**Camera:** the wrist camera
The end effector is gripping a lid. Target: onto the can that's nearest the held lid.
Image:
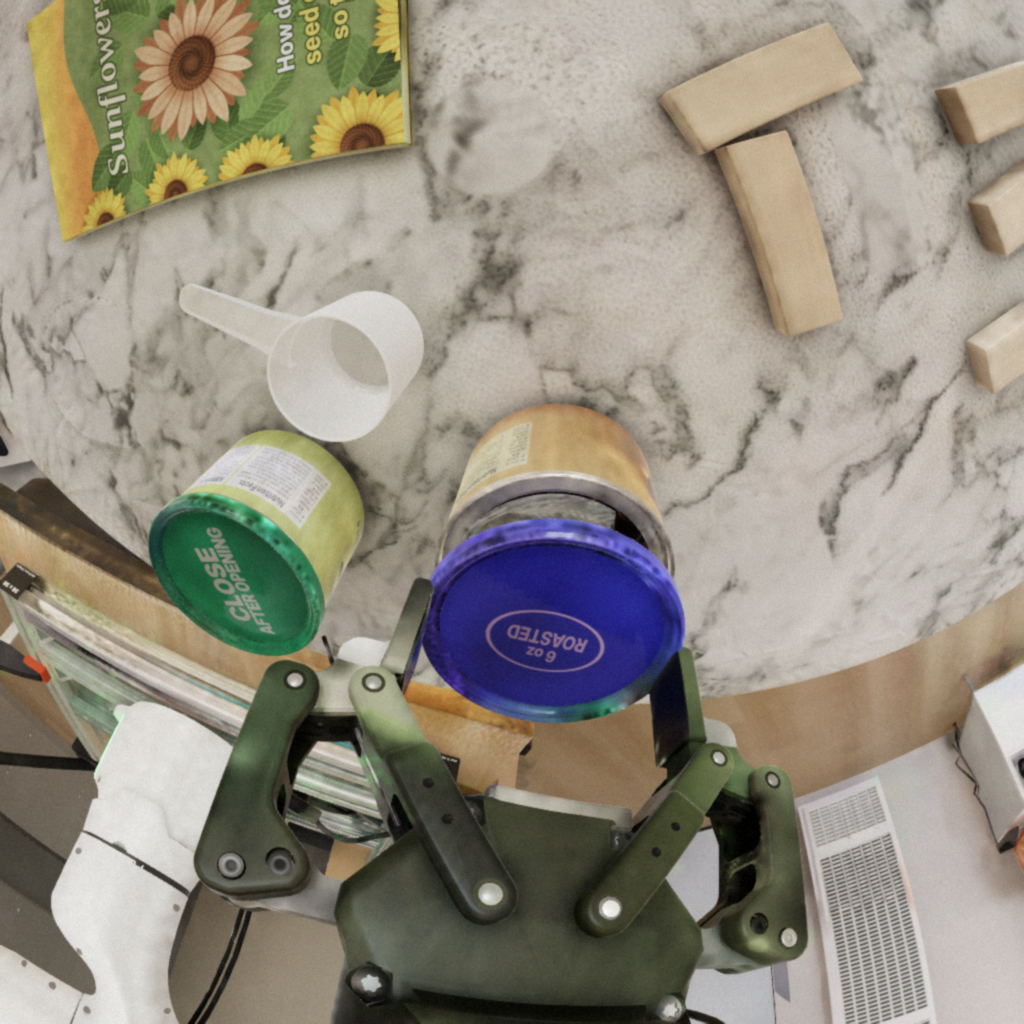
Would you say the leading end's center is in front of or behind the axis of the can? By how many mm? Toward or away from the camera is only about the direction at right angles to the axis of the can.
behind, 4 mm
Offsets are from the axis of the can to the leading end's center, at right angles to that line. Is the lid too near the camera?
No
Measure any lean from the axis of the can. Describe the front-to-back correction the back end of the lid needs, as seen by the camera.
Leaning away from the camera
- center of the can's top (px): (554, 580)
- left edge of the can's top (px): (434, 575)
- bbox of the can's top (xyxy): [435, 475, 673, 659]
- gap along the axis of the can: 20 mm
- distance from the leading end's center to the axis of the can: 4 mm
